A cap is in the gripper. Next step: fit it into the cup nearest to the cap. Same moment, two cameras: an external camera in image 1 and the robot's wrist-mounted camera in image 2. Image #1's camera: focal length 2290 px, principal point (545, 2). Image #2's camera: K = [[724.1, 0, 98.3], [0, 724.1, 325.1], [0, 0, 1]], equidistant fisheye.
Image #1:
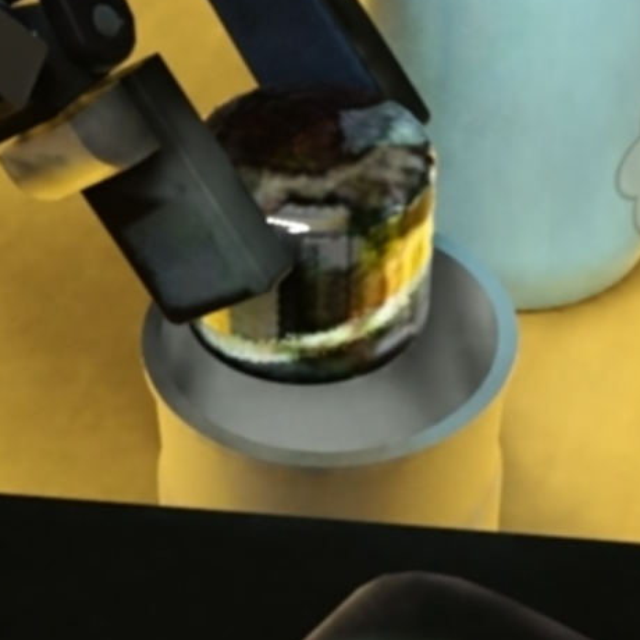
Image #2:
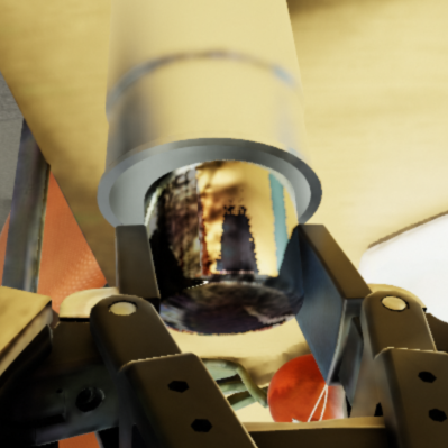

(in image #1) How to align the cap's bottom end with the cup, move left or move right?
right

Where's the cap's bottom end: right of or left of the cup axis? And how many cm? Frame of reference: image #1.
0.36 cm left

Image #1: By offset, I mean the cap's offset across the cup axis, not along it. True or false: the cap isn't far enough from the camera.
False

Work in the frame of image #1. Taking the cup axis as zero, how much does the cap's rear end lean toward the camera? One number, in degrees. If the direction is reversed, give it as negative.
0

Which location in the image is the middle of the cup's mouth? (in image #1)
(331, 335)

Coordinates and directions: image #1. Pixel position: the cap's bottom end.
(307, 304)

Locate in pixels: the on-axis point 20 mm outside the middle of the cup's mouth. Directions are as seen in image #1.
(330, 234)

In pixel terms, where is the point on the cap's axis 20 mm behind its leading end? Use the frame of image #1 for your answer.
(306, 203)

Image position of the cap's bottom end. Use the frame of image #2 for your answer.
(219, 198)

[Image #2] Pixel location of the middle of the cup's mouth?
(209, 198)

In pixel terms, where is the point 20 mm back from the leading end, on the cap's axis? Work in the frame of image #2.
(223, 271)

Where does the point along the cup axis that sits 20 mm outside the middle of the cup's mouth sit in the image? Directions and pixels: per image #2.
(212, 269)

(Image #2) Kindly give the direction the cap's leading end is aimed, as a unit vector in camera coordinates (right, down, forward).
[0.02, -0.94, 0.34]

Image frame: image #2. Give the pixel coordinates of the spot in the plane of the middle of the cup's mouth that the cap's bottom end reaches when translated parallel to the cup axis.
(218, 188)

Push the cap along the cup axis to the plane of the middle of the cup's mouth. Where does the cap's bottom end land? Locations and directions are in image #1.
(307, 318)

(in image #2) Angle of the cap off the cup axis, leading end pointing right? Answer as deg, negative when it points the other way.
-1
